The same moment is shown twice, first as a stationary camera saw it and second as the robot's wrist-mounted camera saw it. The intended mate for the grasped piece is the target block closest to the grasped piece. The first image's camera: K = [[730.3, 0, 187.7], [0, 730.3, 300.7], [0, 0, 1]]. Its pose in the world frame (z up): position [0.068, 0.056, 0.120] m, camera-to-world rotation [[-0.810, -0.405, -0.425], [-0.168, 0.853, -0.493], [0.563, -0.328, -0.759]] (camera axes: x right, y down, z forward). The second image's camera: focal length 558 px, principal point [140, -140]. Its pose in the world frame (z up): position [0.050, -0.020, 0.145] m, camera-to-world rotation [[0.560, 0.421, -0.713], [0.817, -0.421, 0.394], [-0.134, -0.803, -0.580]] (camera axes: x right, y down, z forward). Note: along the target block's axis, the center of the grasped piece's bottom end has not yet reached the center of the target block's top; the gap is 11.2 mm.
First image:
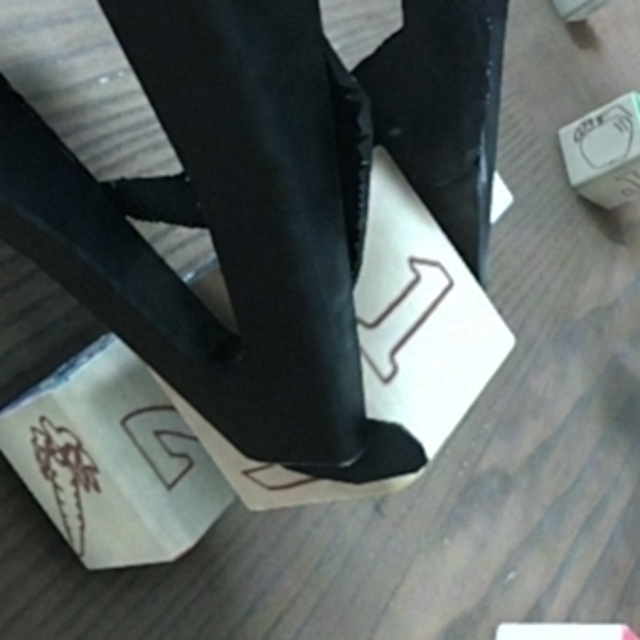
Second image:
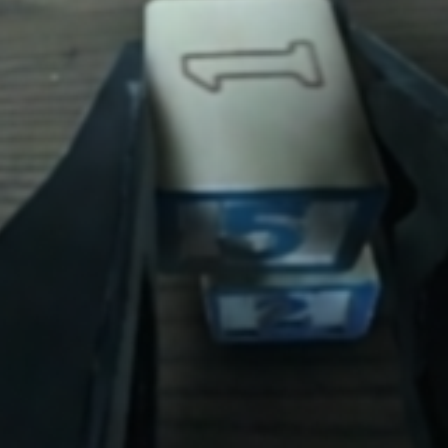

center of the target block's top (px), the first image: [183, 412]
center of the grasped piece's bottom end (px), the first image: [246, 361]
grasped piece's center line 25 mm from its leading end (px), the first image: [367, 309]
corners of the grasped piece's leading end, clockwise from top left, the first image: [113, 328], [247, 231], [356, 388], [244, 512]
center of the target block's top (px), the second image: [274, 189]
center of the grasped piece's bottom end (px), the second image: [240, 173]
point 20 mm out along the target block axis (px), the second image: [275, 134]
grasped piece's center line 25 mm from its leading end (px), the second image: [248, 96]
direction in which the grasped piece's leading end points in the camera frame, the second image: [0.06, 0.80, 0.60]
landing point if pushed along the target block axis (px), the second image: [242, 202]
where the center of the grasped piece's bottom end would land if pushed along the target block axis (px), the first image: [201, 380]
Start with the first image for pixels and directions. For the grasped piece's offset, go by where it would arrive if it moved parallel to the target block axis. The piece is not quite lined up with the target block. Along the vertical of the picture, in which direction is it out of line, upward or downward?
Upward
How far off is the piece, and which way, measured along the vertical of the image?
4 mm toward the top
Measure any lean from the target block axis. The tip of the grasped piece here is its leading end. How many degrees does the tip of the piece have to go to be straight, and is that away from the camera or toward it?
4°, toward the camera
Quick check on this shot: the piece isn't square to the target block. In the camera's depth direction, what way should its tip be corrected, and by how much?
Toward the camera, 4°
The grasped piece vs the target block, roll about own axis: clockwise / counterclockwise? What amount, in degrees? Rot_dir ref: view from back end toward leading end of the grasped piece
0 degrees
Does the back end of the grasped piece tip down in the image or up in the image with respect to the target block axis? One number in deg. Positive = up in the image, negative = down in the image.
0
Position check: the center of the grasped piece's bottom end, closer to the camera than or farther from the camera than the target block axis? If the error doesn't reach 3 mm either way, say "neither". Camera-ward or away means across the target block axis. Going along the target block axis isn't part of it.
farther
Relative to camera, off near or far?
Far
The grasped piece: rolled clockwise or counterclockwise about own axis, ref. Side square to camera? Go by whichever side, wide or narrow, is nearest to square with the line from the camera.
counterclockwise
